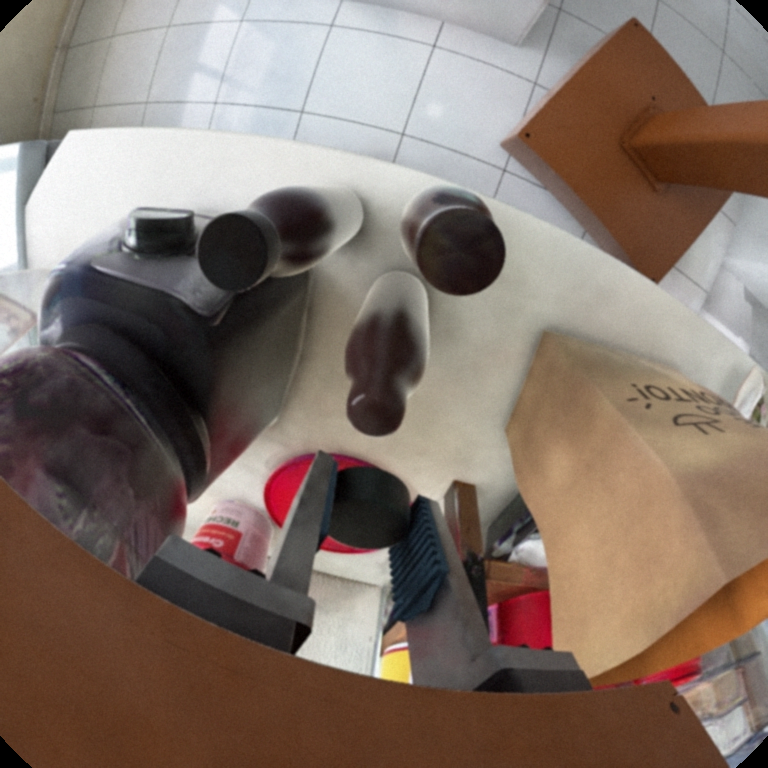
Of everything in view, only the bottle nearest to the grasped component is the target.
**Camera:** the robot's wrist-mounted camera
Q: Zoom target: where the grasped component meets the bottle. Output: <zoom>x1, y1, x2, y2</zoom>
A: <zoom>280, 390, 460, 570</zoom>
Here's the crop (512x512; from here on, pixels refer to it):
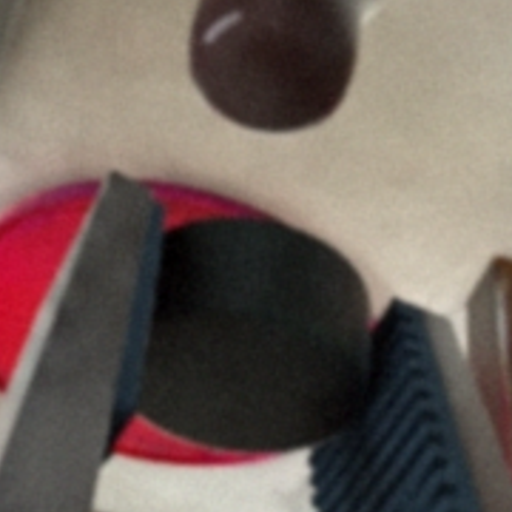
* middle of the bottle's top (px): (266, 82)
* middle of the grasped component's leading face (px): (249, 297)
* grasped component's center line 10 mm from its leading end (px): (238, 359)
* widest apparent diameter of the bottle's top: 140 px
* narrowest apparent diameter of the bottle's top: 111 px
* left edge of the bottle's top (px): (198, 69)
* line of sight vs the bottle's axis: 37 degrees
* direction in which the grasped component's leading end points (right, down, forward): [0.10, -0.54, 0.84]
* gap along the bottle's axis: 36.8 mm
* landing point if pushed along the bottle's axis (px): (280, 121)
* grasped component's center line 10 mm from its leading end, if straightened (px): (239, 357)
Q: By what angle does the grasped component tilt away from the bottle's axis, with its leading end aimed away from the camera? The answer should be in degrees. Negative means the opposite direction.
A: -2
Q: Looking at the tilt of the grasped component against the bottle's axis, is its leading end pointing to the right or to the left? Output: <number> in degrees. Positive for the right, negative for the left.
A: 0
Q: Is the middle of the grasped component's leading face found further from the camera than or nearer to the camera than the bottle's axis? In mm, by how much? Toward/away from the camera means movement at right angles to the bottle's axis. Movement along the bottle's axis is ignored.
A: further, 7.0 mm
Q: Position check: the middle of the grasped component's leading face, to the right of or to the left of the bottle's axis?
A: right
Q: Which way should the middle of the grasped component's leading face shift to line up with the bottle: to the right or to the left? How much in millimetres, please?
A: left, 3.2 mm
